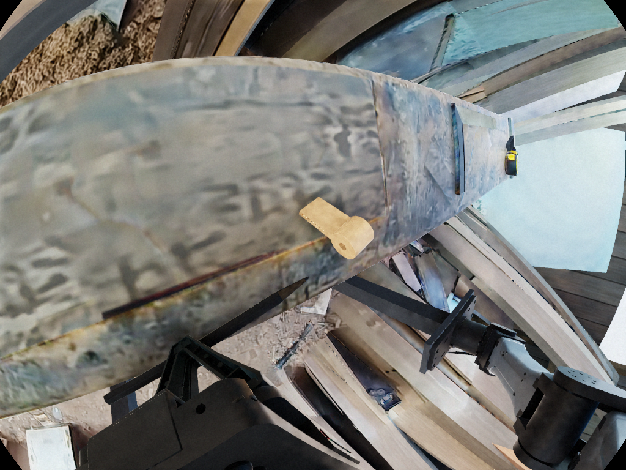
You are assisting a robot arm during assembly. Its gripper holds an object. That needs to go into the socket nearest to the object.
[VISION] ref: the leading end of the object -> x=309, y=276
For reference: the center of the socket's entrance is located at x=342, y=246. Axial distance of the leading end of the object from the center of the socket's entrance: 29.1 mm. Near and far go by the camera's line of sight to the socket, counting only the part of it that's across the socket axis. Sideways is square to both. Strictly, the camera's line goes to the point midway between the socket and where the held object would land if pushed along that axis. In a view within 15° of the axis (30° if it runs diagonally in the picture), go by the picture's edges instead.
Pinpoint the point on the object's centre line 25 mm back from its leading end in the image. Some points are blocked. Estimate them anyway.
x=272, y=301

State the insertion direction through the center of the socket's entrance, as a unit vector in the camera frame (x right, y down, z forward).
[0.70, -0.58, 0.41]

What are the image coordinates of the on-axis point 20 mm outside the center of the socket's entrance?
x=320, y=267

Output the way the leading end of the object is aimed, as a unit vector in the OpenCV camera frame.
[0.81, -0.51, 0.29]

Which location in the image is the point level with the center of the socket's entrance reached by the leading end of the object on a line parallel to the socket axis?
x=342, y=246

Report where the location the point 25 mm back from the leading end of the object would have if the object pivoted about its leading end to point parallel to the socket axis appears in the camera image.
x=276, y=305

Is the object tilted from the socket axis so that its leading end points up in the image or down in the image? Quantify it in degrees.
8° down

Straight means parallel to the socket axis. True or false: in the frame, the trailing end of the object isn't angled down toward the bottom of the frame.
True

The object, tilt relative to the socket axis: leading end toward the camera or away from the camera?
toward
